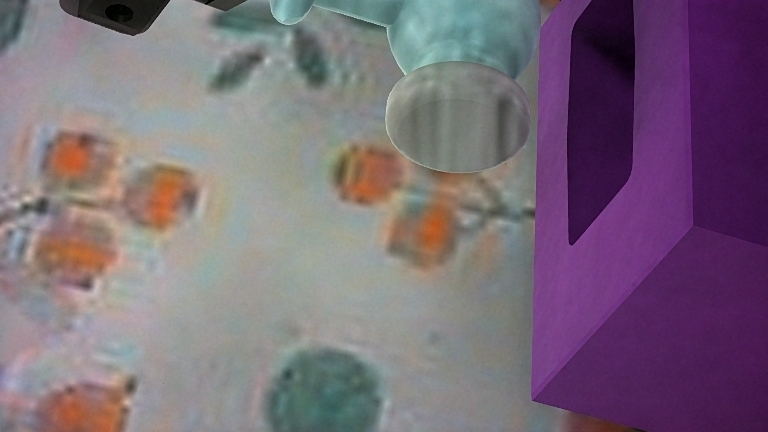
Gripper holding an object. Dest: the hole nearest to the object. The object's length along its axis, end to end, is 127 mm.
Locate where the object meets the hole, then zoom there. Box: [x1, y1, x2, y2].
[330, 0, 740, 410]
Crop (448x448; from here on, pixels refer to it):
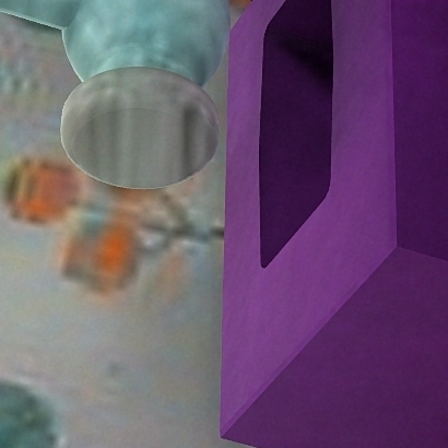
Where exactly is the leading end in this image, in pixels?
(222, 45)
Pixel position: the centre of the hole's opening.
(295, 106)
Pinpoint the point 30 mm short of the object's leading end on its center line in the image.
(98, 6)
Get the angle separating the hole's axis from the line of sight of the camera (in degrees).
70°
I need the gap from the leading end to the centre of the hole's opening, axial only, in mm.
24.6 mm
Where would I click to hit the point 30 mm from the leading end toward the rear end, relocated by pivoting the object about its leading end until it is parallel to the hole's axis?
(98, 6)
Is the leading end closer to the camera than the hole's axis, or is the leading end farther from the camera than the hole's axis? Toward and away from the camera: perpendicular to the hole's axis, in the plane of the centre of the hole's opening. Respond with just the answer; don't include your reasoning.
Closer
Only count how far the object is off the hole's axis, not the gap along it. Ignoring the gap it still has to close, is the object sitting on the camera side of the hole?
Yes
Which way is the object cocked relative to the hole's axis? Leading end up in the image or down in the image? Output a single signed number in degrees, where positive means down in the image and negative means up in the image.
0
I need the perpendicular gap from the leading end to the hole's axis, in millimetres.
13.0 mm
